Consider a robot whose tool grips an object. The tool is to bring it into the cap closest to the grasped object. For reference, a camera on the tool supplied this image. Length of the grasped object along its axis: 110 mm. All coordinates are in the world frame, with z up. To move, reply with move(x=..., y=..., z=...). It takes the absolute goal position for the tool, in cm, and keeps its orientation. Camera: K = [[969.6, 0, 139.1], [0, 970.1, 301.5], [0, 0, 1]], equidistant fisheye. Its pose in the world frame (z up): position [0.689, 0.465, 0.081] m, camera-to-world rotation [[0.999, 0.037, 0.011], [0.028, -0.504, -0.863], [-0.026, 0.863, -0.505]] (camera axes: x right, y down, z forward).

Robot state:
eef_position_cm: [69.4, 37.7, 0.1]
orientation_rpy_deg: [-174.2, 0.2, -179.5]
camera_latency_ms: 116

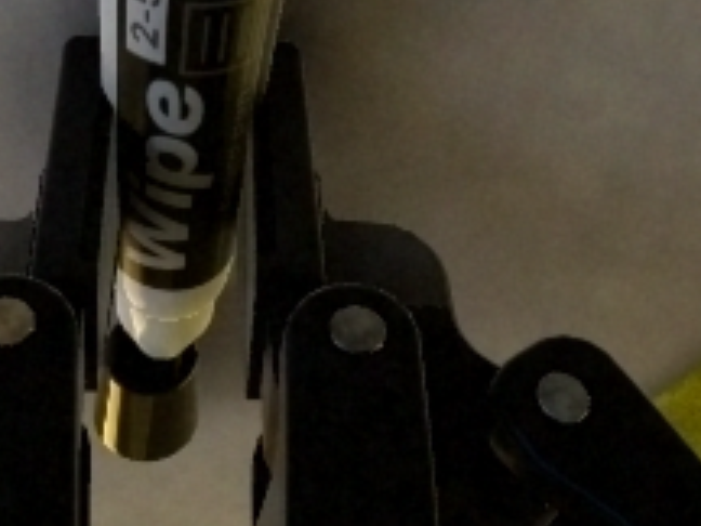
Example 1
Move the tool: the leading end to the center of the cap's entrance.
move(x=69.2, y=37.5, z=0.3)

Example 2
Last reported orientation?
[-174.2, 0.2, -179.5]
